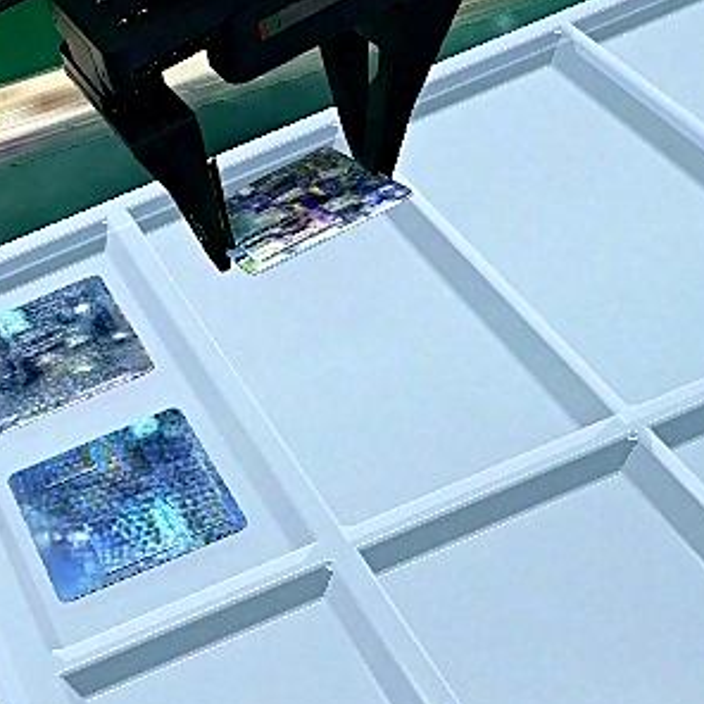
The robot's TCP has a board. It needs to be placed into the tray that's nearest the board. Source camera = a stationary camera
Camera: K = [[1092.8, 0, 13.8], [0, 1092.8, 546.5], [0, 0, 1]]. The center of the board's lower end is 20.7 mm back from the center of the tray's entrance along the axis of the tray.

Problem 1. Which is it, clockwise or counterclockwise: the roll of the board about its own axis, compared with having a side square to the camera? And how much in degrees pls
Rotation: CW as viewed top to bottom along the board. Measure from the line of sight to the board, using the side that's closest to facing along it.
counterclockwise, 18°
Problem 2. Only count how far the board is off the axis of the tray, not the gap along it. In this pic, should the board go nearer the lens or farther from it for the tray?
Nearer
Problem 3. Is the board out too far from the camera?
Yes
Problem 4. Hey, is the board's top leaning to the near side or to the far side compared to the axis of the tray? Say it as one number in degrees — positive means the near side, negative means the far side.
-15
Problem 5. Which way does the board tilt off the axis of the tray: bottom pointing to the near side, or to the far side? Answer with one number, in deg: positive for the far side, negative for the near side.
-15
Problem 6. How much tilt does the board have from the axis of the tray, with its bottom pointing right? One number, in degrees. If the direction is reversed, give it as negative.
+14
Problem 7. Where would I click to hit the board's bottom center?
(292, 207)
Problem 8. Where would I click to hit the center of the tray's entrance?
(339, 297)
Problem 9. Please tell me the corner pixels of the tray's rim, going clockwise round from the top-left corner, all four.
(124, 208), (337, 118), (620, 413), (342, 530)
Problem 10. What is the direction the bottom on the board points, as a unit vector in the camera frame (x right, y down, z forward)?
[0.40, 0.72, 0.56]
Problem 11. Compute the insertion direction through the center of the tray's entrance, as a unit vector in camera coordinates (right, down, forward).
[0.22, 0.54, 0.81]
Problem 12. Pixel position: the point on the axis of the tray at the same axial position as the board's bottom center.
(340, 251)
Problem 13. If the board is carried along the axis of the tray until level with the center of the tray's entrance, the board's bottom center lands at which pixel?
(293, 253)
